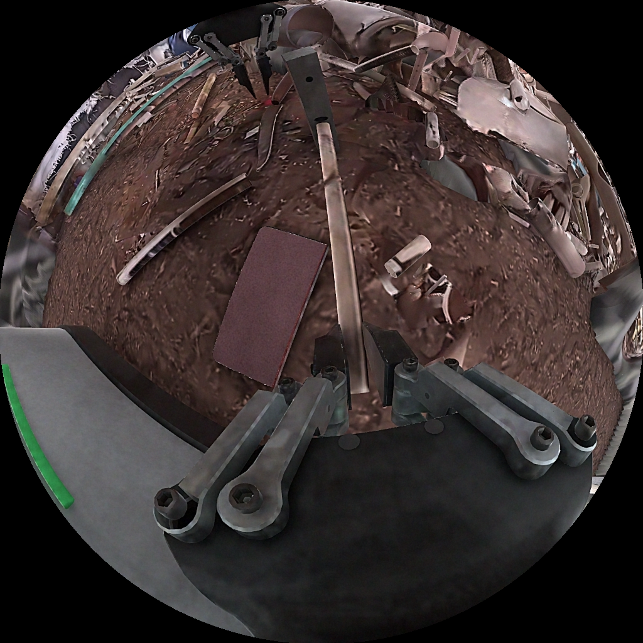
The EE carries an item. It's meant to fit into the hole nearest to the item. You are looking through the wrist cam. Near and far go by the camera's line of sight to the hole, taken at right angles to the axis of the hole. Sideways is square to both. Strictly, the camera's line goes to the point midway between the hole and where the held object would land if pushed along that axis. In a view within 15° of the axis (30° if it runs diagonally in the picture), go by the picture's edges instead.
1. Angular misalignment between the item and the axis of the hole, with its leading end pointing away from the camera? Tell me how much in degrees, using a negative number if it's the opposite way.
+14.7
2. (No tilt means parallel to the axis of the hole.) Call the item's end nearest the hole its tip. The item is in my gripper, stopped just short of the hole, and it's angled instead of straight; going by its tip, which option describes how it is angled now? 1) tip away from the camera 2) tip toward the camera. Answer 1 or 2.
1
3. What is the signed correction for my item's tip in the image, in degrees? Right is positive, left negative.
-7.5°
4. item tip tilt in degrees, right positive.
7.5
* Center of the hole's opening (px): (321, 118)
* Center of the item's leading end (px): (322, 124)
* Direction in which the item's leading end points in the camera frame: [-0.07, -0.97, 0.22]
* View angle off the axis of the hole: 38.8°
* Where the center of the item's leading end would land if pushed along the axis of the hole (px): (319, 119)
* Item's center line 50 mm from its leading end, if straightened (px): (337, 151)
